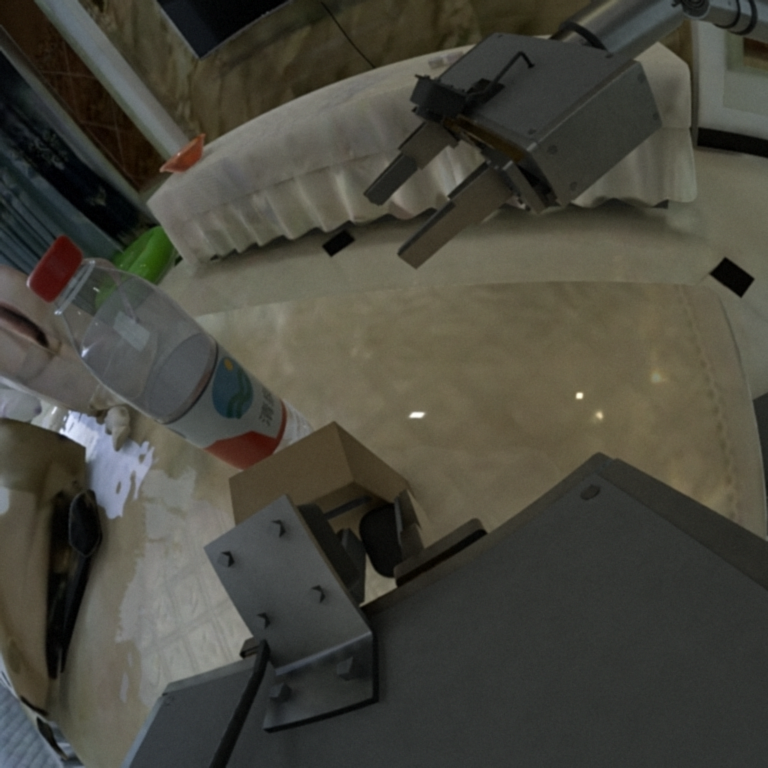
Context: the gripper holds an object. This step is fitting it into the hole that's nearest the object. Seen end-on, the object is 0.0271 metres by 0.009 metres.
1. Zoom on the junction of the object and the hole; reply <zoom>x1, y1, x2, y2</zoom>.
<zoom>270, 410, 470, 610</zoom>
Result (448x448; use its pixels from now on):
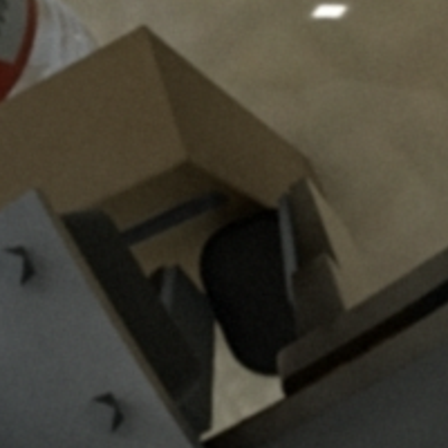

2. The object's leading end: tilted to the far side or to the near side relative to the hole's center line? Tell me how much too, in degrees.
far side, 2°

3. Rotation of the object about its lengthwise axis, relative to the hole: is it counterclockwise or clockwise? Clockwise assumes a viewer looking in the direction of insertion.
clockwise

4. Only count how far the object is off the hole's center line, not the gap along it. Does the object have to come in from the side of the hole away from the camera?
Yes

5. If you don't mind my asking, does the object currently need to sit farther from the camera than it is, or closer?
closer

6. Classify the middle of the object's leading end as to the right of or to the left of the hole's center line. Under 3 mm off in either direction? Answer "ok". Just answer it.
right

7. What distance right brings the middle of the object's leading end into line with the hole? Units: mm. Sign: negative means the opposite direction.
-18.7

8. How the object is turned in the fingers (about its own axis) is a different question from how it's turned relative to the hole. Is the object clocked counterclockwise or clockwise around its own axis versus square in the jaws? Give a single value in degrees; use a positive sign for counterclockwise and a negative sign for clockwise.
-12

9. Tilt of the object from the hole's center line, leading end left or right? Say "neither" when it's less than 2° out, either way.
left

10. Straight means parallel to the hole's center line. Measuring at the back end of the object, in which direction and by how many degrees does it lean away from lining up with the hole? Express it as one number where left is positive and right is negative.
-3°

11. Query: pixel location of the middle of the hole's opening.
(152,227)

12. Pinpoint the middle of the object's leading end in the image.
(242,219)

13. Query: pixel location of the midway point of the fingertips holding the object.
(247,254)

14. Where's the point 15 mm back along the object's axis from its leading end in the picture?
(268,279)

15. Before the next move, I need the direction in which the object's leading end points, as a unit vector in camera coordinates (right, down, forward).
[-0.37, -0.70, 0.61]

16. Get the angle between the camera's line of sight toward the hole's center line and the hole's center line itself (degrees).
69°

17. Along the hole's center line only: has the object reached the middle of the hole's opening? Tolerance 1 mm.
yes

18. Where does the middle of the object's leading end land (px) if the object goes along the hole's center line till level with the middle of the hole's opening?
(241,217)

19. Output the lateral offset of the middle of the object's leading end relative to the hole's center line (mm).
21.5 mm

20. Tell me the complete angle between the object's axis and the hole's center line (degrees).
4°
